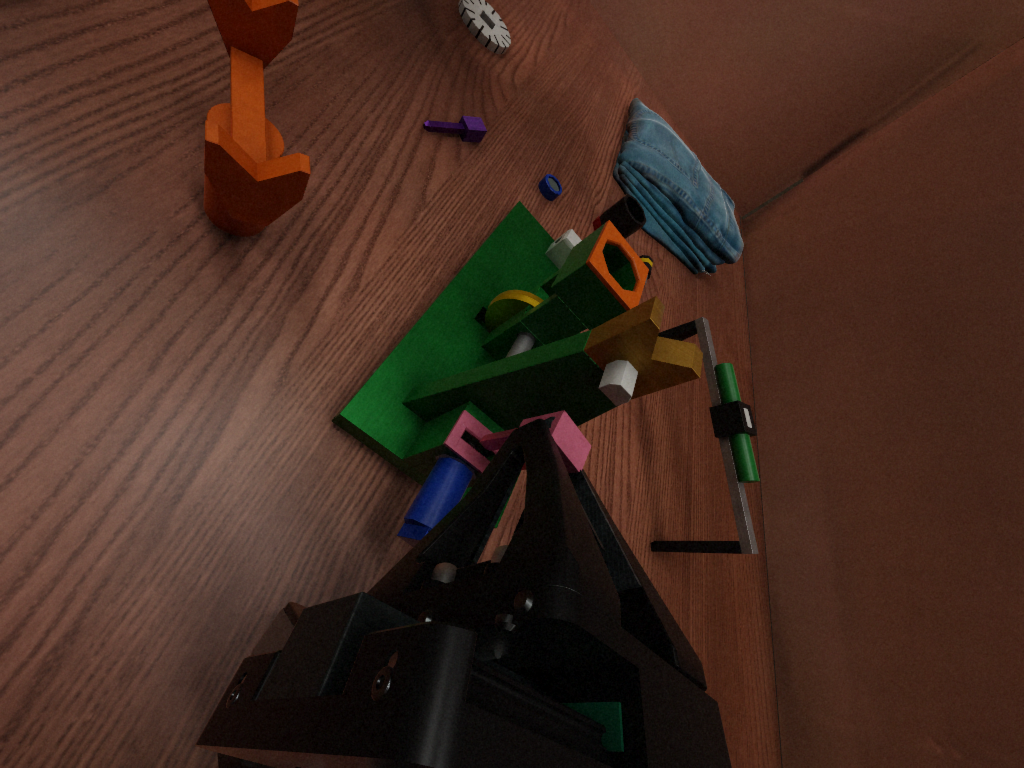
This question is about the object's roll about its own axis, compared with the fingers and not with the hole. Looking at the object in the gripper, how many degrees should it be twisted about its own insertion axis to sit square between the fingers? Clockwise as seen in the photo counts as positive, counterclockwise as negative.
-7°

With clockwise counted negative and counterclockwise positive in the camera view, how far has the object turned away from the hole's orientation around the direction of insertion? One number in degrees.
-6°

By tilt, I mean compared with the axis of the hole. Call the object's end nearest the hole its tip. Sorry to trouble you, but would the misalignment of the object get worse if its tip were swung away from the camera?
No

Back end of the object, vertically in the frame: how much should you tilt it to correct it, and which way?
5°, up

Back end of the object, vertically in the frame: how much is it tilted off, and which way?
5°, down

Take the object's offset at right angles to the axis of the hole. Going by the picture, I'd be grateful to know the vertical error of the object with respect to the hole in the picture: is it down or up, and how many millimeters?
Down, 5.1 mm

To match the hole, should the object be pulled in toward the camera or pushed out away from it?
Pushed out
